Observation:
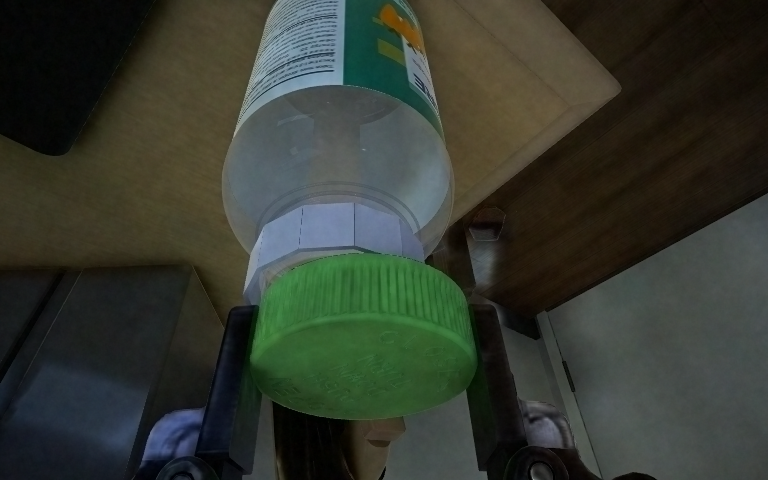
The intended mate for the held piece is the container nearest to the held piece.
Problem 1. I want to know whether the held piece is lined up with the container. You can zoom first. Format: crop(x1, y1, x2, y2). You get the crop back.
crop(180, 70, 590, 480)
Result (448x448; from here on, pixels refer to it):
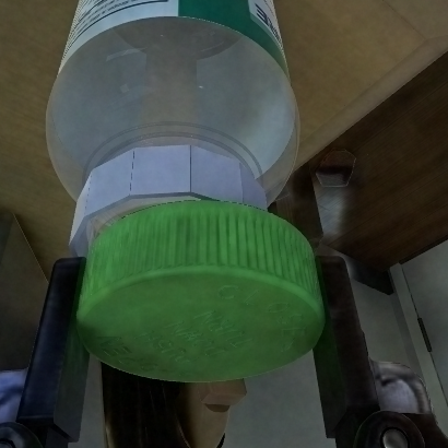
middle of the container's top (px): x=172, y=256
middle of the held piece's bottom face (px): x=201, y=271
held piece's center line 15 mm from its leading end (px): x=201, y=324
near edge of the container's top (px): x=170, y=190
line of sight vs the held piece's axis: 58 deg
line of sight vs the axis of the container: 57 deg
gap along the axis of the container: 3.2 mm
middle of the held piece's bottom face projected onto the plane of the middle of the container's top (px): x=201, y=260

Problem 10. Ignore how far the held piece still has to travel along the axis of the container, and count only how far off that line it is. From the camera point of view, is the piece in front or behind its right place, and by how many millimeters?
Behind, 2.3 mm

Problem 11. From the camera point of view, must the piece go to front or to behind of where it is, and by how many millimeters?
To front, 2.3 mm

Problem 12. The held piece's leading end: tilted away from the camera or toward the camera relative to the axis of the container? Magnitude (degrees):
away, 1 deg
